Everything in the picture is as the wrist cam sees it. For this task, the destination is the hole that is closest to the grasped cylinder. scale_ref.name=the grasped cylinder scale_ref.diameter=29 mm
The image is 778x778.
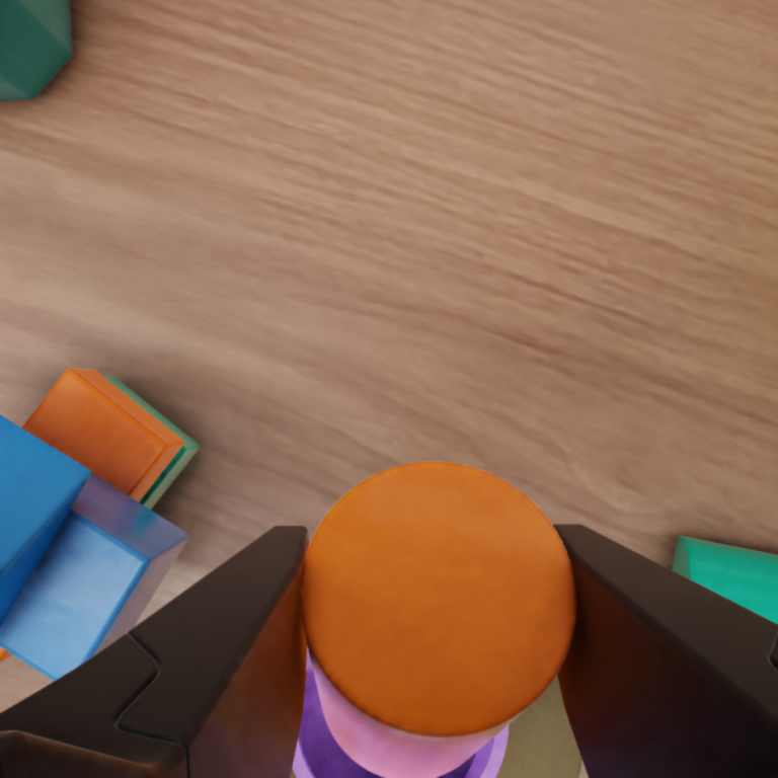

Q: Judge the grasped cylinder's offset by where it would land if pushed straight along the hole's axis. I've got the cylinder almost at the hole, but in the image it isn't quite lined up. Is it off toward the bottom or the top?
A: top
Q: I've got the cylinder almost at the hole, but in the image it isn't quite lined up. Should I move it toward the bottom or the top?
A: bottom
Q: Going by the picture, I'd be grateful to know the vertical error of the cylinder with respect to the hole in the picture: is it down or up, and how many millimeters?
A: Up, 4.5 mm
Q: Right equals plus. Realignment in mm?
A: -1.5 mm
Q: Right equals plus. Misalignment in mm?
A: 1.5 mm
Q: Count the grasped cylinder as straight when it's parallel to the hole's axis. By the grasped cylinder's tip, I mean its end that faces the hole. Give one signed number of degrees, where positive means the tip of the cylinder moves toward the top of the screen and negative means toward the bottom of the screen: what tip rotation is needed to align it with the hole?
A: 6
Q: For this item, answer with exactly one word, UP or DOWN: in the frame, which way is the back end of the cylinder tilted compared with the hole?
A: UP
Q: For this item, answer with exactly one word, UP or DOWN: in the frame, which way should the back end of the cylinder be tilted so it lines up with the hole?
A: DOWN
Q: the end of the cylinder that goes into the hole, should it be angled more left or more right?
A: left
